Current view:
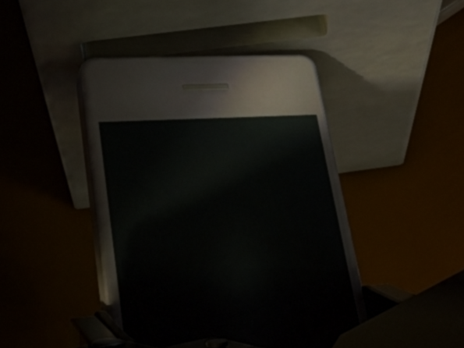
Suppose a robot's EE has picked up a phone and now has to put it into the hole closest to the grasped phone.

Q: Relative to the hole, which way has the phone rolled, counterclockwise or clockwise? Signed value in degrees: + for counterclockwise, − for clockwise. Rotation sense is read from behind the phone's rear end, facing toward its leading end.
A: -13
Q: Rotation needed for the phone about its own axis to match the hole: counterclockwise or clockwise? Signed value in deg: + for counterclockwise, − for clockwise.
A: 13
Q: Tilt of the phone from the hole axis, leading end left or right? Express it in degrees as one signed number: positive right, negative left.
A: -1
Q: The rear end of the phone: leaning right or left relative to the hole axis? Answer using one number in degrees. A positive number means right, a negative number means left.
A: 1
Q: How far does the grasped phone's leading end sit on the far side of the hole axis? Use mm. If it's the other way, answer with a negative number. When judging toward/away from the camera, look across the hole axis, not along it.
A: 3.6
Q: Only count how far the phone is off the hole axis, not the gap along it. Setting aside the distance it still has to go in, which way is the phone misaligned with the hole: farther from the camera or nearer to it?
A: Farther
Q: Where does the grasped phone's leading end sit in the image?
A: (197, 62)
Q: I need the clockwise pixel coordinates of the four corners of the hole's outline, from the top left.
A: (79, 42), (328, 13), (326, 35), (84, 64)
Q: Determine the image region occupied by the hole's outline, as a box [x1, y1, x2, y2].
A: [79, 13, 328, 64]
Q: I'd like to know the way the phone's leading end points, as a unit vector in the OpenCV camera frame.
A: [-0.21, -0.87, 0.45]
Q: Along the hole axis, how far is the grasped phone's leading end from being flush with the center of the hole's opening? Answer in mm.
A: 3.5 mm
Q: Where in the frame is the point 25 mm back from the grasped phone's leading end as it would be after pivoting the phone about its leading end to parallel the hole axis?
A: (213, 163)
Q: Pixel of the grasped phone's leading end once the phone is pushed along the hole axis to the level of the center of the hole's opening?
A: (195, 49)
